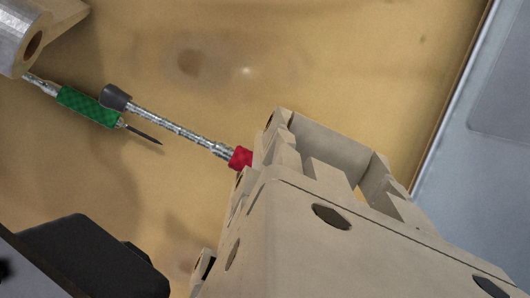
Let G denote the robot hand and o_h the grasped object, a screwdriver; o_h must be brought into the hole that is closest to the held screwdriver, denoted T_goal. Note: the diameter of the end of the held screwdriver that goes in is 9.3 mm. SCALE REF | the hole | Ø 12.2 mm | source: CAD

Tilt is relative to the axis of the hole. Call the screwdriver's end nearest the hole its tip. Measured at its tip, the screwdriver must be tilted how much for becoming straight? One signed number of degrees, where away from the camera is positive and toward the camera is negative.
-11°

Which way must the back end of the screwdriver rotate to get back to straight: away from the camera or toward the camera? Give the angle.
Away from the camera, 11°

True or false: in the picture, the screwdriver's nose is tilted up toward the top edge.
False

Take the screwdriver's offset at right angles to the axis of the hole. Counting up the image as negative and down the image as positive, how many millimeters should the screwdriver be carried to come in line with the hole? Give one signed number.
-3.2 mm

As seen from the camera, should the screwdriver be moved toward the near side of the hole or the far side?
near

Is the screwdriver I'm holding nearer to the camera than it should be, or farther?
It's farther than it should be.
